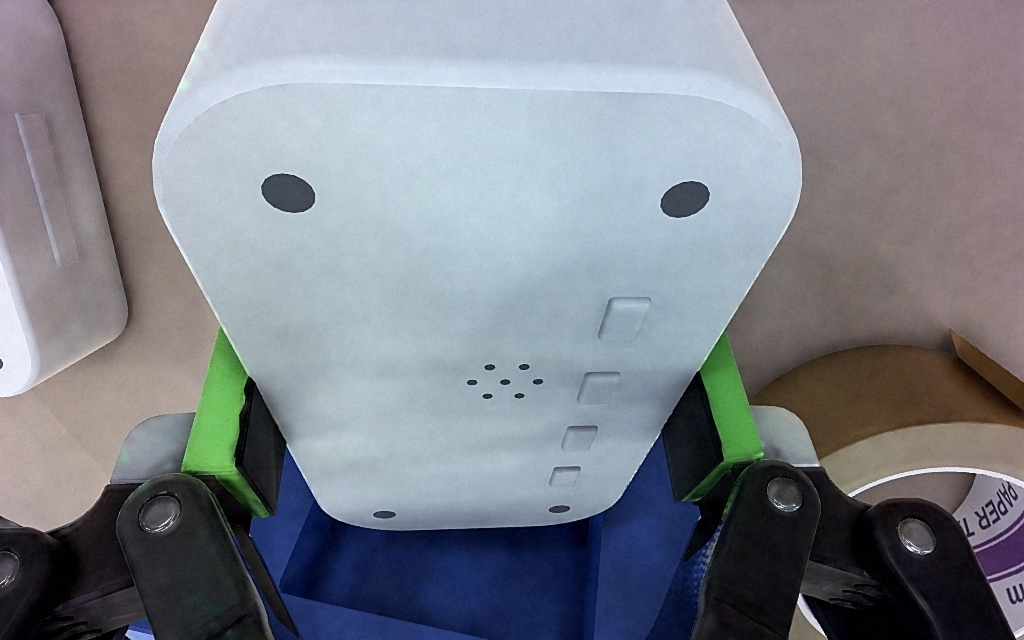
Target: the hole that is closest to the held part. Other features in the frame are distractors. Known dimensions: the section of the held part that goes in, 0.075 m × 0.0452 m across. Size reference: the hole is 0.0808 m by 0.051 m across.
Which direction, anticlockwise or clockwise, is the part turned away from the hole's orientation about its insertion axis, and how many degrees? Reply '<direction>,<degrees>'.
anticlockwise,13.7

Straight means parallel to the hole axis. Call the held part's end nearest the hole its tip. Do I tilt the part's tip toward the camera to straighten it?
Yes.

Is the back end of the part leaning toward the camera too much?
Yes

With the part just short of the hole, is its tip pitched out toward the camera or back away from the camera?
Back away from the camera

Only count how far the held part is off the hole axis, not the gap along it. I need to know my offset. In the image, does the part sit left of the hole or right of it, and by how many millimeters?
Right of it, 3 mm

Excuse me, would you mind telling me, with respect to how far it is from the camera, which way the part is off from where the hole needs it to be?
Too far from the camera

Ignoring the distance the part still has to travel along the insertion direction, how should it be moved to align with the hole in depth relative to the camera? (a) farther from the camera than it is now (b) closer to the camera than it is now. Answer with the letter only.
b

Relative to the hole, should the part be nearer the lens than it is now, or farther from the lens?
Nearer
